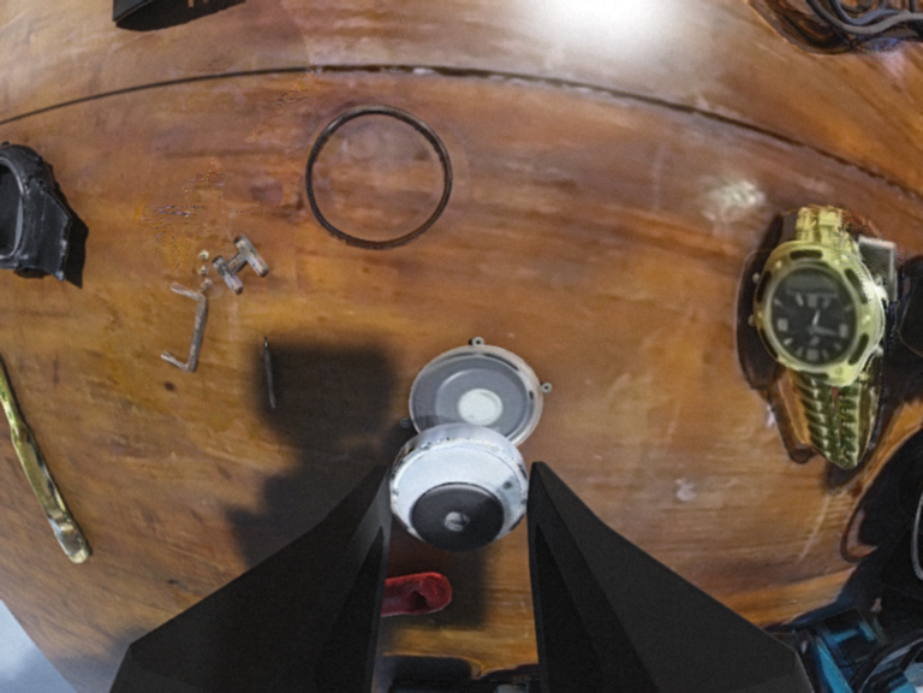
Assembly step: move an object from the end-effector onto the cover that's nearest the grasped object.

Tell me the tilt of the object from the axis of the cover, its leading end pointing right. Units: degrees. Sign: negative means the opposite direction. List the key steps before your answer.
Leading end at (459, 481)
10 mm back along its center line: (459, 506)
If it were straight, that would be at (458, 507)
The difference has a component of 0.7 px right
At about 4.17 px/mm, that's 0.7 / 4.17 = 0.2 mm
Its tail end leans asin(0.2 / 10) = 1° that way, so its leading end points left
So: -1
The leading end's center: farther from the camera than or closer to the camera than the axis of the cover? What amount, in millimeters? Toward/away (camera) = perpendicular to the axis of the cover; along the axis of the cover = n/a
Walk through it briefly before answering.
Leading end at (459, 481), cover at (479, 411)
Gap along the axis ≈ 32.6 mm
Pushed straight on, it lands at (461, 417)
Its miss has a component of 7.0 px farther from the camera
Scale that way ≈ 2.73 px/mm
Offset = 7.0 / 2.73 = 2.6 mm
So: 2.6 mm farther
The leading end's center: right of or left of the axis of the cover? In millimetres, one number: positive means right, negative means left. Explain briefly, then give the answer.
Leading end at (459, 481), cover at (479, 411)
Gap along the axis ≈ 32.6 mm
Pushed straight on, it lands at (461, 417)
Its miss has a component of 17.2 px left
Scale that way ≈ 3.17 px/mm
Offset = 17.2 / 3.17 = 5.4 mm
So: -5.4
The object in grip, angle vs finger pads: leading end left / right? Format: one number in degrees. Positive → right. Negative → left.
0
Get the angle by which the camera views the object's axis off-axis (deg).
36
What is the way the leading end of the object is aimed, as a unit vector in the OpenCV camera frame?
[0.00, -0.34, 0.94]
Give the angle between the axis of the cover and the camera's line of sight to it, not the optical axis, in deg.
30
